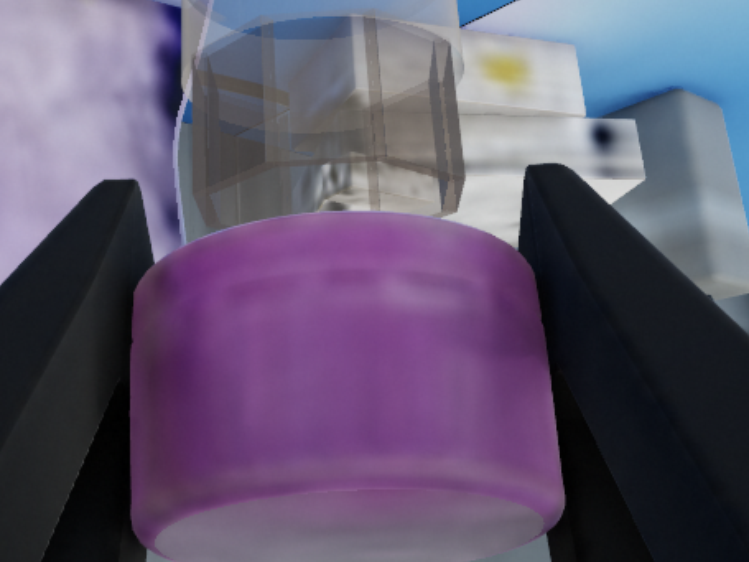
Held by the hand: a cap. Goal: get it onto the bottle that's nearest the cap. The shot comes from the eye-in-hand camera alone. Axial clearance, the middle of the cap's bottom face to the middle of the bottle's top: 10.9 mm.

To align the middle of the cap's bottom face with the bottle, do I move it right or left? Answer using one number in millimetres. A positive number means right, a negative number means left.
0.2
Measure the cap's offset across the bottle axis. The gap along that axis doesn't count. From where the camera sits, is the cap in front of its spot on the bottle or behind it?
in front
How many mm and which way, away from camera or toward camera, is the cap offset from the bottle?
10.6 mm toward the camera.
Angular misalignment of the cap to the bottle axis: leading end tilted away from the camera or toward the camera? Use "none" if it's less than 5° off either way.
Away
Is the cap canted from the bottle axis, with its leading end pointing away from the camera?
Yes
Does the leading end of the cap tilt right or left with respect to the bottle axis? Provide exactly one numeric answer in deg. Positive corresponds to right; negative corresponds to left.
-0.4
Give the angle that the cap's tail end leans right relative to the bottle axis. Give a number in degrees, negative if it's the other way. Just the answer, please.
0.4
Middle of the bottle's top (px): [329, 203]
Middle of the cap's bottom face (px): [333, 299]
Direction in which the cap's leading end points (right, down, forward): [-0.04, -0.82, 0.57]
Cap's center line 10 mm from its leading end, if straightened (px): [341, 438]
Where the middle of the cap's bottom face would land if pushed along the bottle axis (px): [325, 162]
